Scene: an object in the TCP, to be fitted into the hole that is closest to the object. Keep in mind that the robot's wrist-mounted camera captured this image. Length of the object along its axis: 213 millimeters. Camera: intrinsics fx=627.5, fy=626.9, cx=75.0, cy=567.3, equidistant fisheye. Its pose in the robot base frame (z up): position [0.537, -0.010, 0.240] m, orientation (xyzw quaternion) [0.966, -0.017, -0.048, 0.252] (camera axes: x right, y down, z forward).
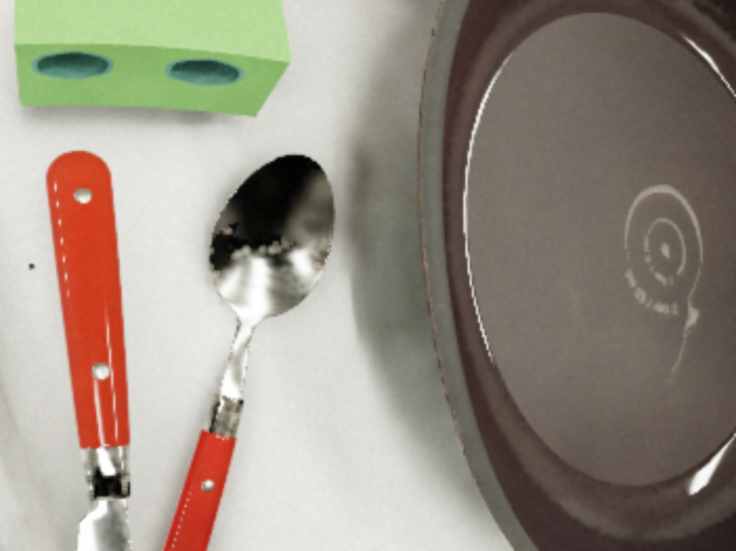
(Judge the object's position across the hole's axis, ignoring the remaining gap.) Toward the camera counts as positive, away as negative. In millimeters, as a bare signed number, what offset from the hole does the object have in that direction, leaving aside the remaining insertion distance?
-12
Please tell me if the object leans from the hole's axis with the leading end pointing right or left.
Left
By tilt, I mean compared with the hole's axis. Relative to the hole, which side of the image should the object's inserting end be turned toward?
Right
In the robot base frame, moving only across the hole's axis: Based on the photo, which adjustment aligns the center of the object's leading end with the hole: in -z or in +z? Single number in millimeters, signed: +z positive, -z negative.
12
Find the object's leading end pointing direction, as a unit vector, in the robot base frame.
[-0.06, 0.96, -0.29]
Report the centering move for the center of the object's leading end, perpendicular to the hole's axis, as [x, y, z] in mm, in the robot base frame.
[0.7, 3.8, 11.7]
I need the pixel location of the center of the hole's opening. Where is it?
(72, 65)
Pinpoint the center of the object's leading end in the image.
(75, 151)
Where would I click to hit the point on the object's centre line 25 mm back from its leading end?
(83, 228)
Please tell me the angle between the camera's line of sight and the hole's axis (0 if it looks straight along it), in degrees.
55
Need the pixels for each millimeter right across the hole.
3.6
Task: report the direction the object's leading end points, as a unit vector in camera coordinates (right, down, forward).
[-0.09, -0.97, -0.21]
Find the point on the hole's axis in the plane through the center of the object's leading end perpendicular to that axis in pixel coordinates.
(73, 132)
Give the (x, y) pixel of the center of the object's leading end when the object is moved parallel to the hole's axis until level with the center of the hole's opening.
(74, 87)
